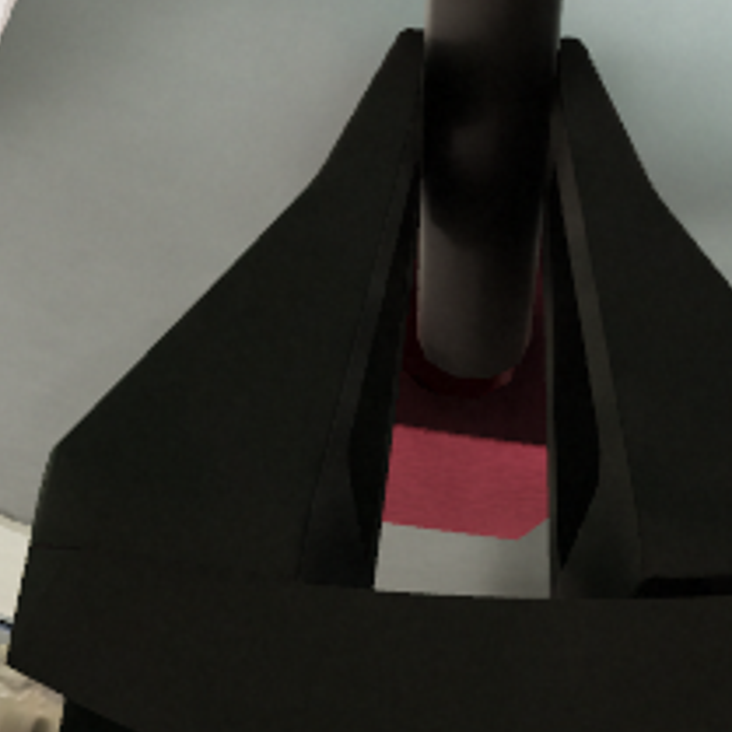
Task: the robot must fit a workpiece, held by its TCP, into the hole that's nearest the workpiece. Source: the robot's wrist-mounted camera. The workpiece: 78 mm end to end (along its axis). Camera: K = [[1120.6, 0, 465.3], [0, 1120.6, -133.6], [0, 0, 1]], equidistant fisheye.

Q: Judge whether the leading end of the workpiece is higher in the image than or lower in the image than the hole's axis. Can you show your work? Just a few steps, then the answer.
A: Leading end at (473, 339), hole at (455, 336)
Gap along the axis ≈ 3.5 mm
Pushed straight in, it lands at (466, 348)
Its miss has a component of 11.6 px down in the image
Scale that way ≈ 6.1 px/mm
Offset = 11.6 / 6.1 = 1.9 mm
=> Lower

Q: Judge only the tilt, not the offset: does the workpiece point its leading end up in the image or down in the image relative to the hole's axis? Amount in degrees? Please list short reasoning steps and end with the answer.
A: Leading end at (473, 339)
50 mm back along its center line: (495, 42)
If it were straight, that would be at (602, 153)
The difference has a component of 117.8 px up in the image
At about 7.04 px/mm, that's 117.8 / 7.04 = 16.7 mm
Its tail end leans asin(16.7 / 50) = 20° that way, so its leading end points down in the image
=> Down, 20°

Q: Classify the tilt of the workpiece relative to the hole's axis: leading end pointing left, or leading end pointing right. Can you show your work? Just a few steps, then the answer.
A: Leading end at (473, 339)
50 mm back along its center line: (495, 42)
If it were straight, that would be at (602, 153)
The difference has a component of 89.3 px left
At about 8.47 px/mm, that's 89.3 / 8.47 = 10.5 mm
Its tail end leans asin(10.5 / 50) = 12° that way, so its leading end points right
=> Right
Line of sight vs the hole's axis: 29°
